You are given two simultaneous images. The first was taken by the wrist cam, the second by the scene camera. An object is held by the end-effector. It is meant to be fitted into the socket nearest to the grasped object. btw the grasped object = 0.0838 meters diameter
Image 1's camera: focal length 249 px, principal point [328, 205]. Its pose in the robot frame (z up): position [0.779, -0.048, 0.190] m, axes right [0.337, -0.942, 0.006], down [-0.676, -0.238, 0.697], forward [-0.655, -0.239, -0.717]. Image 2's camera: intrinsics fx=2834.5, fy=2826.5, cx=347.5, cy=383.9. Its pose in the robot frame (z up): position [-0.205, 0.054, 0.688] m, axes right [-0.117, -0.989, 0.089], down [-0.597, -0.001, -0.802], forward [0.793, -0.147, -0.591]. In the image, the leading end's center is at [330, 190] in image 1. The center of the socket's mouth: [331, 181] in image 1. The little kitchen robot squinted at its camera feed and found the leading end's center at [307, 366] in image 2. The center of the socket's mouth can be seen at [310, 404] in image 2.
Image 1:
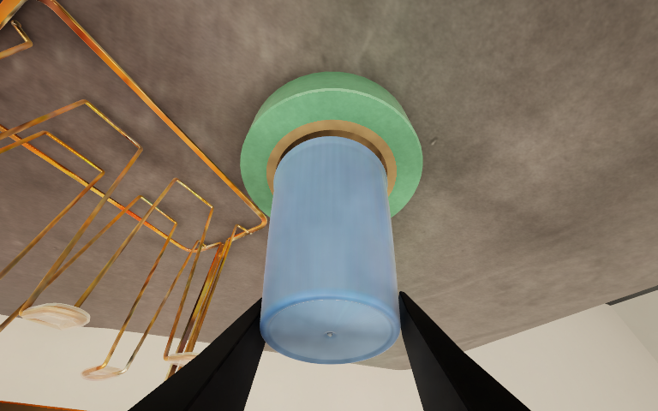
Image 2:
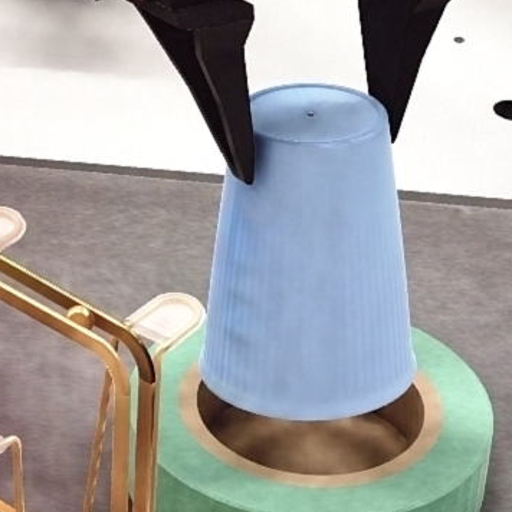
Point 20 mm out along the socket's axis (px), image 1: [331, 197]
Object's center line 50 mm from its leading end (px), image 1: [330, 237]
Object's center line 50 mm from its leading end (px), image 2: [309, 250]
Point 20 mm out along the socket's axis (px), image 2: [315, 362]
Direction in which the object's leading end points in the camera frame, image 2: [-0.02, 0.87, 0.50]
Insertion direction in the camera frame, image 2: [-0.09, 0.80, 0.59]
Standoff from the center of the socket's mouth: 16 mm
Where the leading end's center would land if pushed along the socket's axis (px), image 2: [304, 399]
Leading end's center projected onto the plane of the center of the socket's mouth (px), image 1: [330, 177]
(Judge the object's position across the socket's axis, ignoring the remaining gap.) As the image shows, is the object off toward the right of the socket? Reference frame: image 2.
No
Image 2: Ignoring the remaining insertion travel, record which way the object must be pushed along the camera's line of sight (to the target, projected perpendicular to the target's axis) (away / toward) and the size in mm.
Toward, 3 mm
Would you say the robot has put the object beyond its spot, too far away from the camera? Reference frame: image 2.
Yes
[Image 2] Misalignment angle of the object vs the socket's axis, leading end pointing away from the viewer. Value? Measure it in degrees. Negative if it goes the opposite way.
-6
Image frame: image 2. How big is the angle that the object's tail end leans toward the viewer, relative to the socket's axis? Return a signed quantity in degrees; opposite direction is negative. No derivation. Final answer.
-6
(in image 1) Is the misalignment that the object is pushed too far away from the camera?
No
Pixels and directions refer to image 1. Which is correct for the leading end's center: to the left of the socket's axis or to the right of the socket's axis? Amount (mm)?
Left, 1 mm
